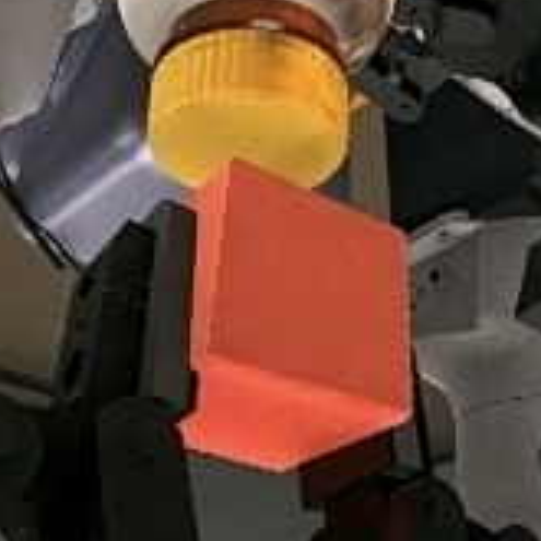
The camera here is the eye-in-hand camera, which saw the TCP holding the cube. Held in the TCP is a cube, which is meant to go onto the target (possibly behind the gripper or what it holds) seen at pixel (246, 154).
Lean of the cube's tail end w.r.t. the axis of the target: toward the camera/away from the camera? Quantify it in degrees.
toward, 7.2°
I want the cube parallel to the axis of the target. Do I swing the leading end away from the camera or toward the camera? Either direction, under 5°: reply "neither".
toward
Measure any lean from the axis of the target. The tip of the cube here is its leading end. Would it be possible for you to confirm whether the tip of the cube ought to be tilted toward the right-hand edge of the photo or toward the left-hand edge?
It ought to be tilted toward the left-hand edge.
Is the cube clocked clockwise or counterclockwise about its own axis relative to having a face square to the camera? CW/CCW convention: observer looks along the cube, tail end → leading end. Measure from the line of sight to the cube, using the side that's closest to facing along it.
clockwise
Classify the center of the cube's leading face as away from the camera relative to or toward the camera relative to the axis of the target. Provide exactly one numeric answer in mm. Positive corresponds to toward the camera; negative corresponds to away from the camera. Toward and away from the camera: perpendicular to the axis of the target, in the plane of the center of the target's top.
1.5
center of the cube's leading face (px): (266, 240)
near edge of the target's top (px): (247, 95)
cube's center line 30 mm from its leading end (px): (253, 396)
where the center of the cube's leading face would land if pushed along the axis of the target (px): (269, 151)
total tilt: 7.4°
